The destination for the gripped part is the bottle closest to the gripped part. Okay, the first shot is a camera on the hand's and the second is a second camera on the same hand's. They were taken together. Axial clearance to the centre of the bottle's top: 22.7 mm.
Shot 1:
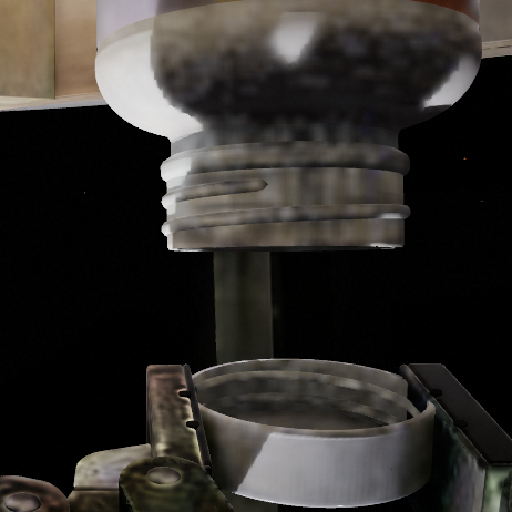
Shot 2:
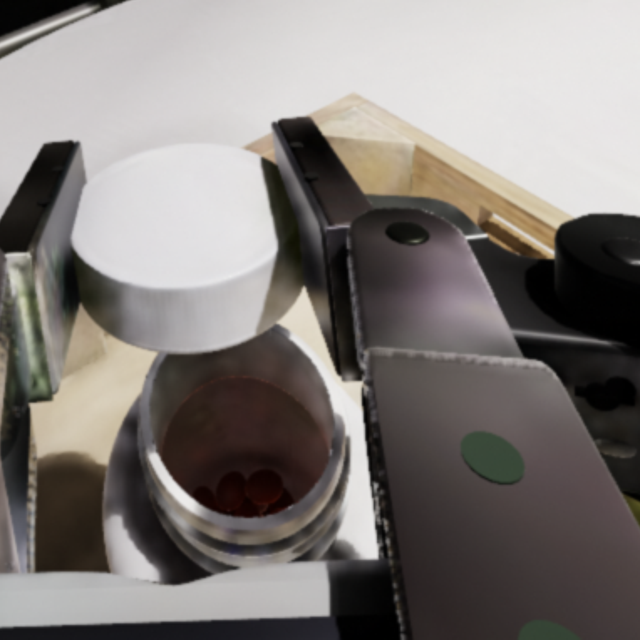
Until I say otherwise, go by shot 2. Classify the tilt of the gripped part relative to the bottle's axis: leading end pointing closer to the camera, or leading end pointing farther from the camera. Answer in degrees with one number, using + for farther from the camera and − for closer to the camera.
-10
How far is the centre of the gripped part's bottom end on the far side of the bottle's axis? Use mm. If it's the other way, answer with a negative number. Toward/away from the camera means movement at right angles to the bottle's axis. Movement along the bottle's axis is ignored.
12
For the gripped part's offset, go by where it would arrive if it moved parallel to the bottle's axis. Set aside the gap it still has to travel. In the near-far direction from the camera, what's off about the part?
It's too far from the camera.
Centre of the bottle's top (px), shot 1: (283, 249)
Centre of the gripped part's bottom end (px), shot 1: (305, 390)
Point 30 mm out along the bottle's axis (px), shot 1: (285, 449)
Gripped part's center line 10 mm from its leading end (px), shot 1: (303, 449)
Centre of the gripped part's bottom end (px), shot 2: (189, 257)
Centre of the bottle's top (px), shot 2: (238, 404)
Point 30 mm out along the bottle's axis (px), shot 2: (224, 283)
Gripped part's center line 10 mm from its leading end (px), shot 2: (182, 208)
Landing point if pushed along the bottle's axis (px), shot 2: (201, 342)
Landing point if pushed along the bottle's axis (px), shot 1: (303, 250)
